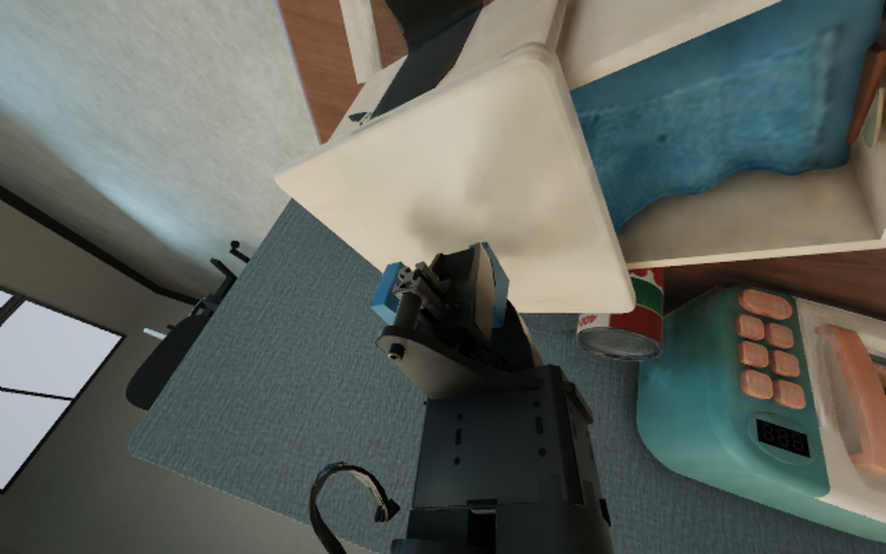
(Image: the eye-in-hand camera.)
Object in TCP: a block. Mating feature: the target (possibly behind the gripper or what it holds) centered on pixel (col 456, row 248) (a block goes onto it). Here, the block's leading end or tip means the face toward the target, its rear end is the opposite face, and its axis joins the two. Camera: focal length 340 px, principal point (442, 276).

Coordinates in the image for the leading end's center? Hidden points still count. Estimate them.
(446, 271)

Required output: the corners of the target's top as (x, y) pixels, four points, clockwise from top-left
(268, 179), (543, 48), (638, 315), (428, 312)

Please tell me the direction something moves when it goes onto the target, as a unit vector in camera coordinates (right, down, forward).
[0.30, -0.84, 0.45]

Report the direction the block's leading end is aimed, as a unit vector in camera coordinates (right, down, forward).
[0.22, -0.76, 0.61]

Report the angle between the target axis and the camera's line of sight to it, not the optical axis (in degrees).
58

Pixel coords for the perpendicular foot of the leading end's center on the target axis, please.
(448, 272)

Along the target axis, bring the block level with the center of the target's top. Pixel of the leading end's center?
(454, 248)

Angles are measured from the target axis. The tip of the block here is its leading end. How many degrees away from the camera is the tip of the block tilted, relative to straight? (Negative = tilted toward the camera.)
11°

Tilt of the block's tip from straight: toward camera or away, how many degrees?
Away, 11°

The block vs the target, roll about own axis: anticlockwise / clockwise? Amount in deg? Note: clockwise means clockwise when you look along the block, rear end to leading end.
2 degrees clockwise
